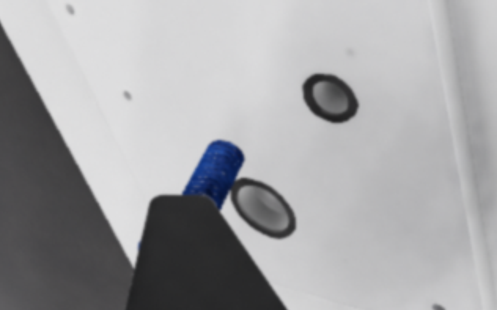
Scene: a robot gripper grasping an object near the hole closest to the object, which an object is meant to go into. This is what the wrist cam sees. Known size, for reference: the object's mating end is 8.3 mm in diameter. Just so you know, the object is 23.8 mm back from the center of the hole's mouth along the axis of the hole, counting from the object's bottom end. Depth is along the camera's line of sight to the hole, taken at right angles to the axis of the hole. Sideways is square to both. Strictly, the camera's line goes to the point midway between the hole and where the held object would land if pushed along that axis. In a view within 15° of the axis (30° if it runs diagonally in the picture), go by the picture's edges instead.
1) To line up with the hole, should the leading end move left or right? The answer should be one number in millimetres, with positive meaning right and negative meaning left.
8.2
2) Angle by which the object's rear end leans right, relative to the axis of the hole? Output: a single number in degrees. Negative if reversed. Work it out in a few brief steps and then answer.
Leading end at (226, 152)
10 mm back along its center line: (207, 187)
If it were straight, that would be at (198, 181)
The difference has a component of 10.9 px right
At about 5.0 px/mm, that's 10.9 / 5.0 = 2.2 mm
Its rear end leans asin(2.2 / 10) = 13° that way, so its leading end points left
Final answer: 13
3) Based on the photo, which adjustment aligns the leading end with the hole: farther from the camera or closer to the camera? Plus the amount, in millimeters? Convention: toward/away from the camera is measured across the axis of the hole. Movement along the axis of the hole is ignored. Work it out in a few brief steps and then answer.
Leading end at (226, 152), hole at (329, 98)
Gap along the axis ≈ 23.8 mm
Pushed straight in, it lands at (284, 93)
Its miss has a component of 25.6 px farther from the camera
Scale that way ≈ 3.25 px/mm
Offset = 25.6 / 3.25 = 7.9 mm
Final answer: Closer, 7.9 mm
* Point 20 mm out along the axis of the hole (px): (282, 151)
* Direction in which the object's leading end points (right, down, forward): [0.44, -0.70, 0.57]
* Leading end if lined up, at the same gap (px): (272, 162)
